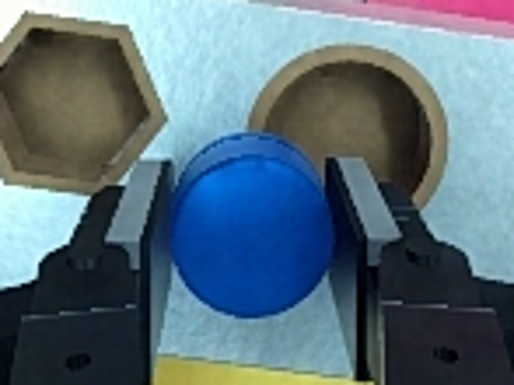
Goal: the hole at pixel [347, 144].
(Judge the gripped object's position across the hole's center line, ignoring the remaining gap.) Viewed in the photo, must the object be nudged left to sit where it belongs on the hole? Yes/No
No
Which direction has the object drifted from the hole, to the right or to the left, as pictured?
It has drifted to the left.
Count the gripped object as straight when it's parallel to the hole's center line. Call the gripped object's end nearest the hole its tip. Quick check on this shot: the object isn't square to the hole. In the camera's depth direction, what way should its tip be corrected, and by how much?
Toward the camera, 4°
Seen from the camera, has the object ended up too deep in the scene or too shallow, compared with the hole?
Too deep
